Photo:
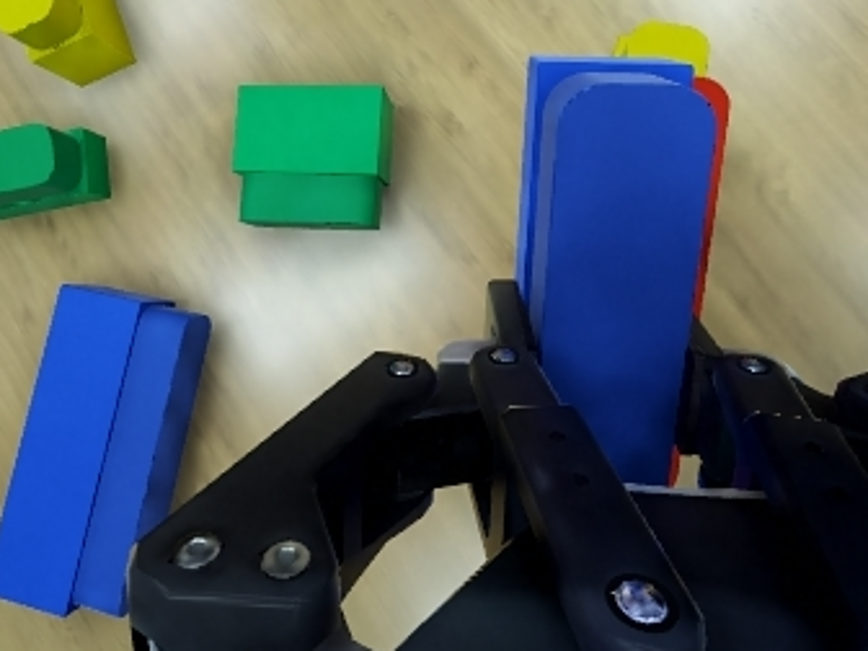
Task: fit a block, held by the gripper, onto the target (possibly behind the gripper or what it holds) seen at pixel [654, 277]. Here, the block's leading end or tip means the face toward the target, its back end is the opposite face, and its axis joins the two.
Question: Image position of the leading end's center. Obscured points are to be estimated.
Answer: x=575, y=313
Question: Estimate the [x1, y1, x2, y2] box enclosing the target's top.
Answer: [576, 72, 729, 498]
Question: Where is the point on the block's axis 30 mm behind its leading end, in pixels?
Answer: x=598, y=373
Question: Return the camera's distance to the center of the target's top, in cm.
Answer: 21.2 cm
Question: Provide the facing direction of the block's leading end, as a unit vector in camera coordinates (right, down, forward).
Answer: [0.07, -0.27, 0.96]
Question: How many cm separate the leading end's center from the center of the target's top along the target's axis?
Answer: Can't tell exactly from nearly end-on: roughly 2.4 to 4.6 cm. A look from the side would settle it.
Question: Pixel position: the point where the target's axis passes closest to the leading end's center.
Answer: x=678, y=273
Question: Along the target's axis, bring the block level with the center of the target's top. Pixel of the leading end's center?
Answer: x=565, y=311
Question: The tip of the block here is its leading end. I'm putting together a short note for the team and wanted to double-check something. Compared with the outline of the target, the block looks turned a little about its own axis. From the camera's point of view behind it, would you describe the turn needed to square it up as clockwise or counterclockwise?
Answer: Clockwise
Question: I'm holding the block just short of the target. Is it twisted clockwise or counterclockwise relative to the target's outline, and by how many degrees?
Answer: Counterclockwise, 8 degrees.
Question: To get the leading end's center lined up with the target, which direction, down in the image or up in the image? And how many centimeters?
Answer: up, 1.0 cm
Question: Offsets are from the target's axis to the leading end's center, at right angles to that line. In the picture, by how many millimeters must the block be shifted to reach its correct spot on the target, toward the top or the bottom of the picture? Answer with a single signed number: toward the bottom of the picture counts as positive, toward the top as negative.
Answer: -10 mm
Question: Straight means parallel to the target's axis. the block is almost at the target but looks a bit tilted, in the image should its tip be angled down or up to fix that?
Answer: its tip should be angled down.
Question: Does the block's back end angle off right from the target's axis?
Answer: yes
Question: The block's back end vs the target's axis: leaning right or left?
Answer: right
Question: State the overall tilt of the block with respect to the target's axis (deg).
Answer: 24°
